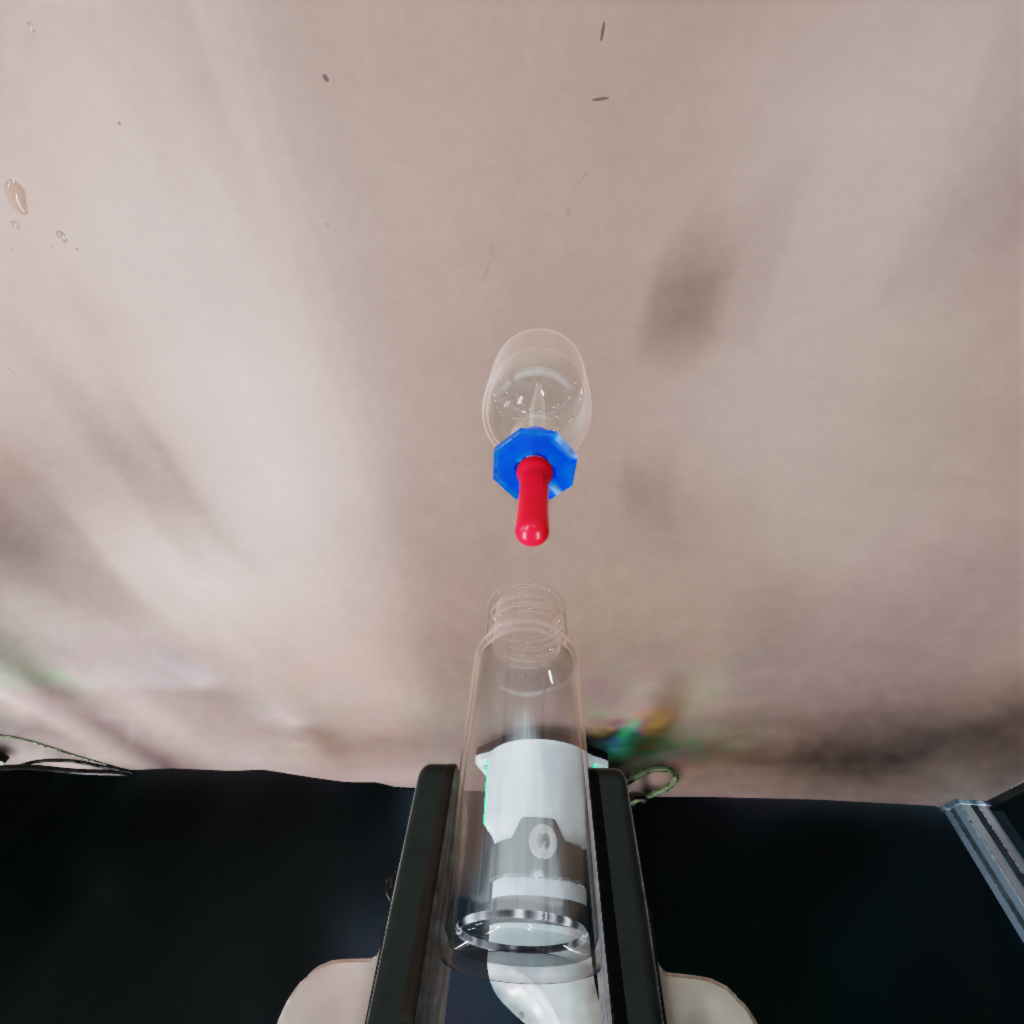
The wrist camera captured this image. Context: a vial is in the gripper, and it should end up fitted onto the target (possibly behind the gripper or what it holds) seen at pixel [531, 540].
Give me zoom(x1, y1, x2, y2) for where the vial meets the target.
zoom(370, 450, 630, 710)
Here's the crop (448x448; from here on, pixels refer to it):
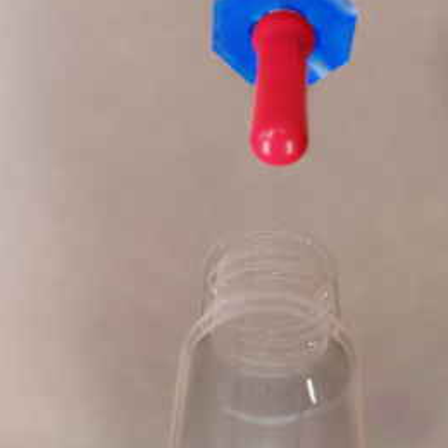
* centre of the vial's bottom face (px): [270, 271]
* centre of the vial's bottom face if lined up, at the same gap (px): [271, 293]
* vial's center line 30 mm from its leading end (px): [267, 433]
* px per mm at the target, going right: 4.8
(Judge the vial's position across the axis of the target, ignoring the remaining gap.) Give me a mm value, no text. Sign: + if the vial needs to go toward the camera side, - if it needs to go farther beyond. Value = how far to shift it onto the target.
-6.2
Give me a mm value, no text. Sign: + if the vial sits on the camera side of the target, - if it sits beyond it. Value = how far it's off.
6.2
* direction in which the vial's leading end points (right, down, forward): [0.04, -0.56, 0.83]
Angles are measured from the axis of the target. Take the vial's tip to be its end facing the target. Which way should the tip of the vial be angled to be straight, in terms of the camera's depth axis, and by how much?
Toward the camera, 6.6°
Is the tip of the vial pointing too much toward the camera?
No
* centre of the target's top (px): [278, 156]
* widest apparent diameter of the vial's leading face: 137 px
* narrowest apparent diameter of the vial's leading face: 96 px
